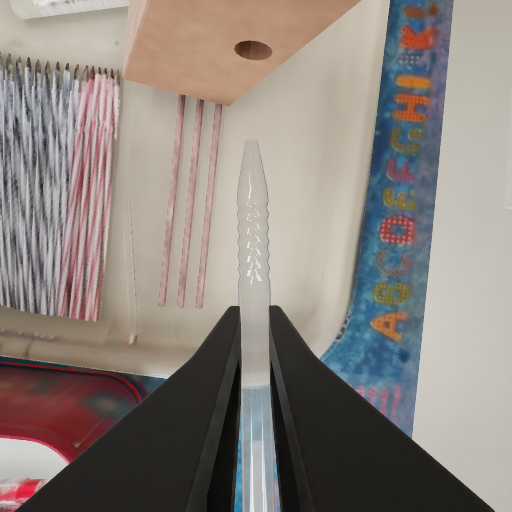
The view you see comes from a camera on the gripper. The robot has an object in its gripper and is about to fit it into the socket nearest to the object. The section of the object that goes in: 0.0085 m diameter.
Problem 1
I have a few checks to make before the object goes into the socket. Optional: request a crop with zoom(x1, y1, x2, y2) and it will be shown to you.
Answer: zoom(120, 0, 410, 290)
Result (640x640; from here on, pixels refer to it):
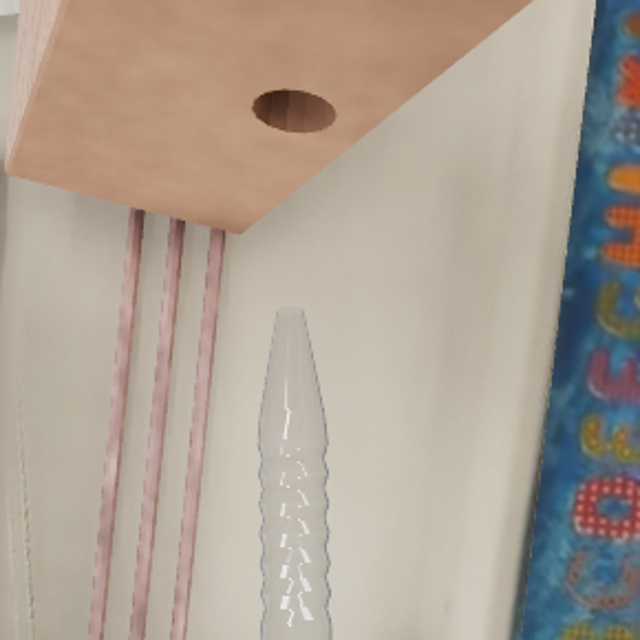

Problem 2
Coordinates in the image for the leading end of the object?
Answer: (290, 310)

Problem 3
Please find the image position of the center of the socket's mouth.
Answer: (294, 112)

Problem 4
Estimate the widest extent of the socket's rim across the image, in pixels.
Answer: 84 px

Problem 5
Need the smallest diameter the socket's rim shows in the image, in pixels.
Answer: 42 px

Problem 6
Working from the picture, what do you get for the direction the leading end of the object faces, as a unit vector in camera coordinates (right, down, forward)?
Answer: [-0.02, -1.00, 0.00]

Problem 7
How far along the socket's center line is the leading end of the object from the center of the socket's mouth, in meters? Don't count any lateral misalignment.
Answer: 0.028 m

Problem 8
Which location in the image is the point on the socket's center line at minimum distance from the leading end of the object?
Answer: (274, 316)

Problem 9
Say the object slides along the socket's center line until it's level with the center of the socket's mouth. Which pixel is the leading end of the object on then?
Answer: (310, 99)

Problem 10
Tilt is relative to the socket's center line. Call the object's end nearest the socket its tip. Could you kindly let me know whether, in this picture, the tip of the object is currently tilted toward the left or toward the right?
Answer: The tip is tilted toward the left.

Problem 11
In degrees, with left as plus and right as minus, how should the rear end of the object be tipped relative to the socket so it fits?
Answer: +7°

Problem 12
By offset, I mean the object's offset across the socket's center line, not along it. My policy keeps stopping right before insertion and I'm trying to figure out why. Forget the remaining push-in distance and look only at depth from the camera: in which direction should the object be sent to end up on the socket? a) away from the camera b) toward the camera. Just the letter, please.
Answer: a

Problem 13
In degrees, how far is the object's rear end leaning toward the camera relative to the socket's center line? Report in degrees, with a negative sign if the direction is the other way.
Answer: 1

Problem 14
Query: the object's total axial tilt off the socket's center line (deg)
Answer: 7°
